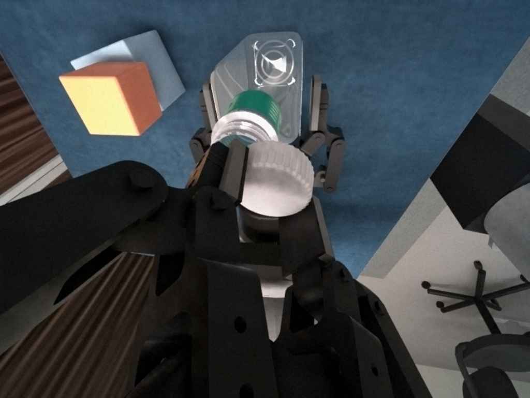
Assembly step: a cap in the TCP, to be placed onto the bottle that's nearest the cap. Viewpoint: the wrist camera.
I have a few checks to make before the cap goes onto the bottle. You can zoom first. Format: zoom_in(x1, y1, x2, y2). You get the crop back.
zoom_in(170, 40, 420, 290)
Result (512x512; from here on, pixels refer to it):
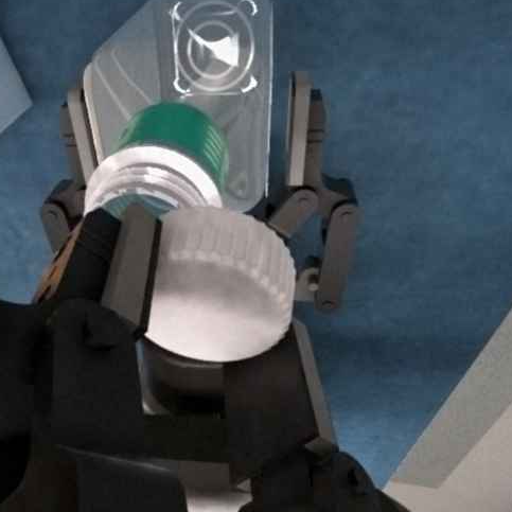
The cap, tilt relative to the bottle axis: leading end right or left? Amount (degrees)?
1° right
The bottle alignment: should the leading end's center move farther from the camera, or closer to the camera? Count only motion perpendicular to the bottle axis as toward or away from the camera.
farther
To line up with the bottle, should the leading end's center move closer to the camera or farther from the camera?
farther
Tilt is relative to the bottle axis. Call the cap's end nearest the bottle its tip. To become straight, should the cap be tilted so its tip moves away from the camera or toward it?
It should be tilted so its tip moves away from the camera.
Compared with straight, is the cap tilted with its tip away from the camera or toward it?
It's tilted with its tip toward the camera.
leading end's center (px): [213, 269]
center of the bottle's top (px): [143, 244]
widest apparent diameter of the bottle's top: 125 px
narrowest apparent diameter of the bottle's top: 101 px
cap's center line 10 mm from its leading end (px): [205, 302]
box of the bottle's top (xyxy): [83, 187, 204, 292]
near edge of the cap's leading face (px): [234, 208]
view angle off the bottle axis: 35°
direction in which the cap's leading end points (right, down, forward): [0.18, -0.79, 0.59]
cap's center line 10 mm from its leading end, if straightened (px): [209, 296]
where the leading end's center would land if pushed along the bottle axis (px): [216, 246]
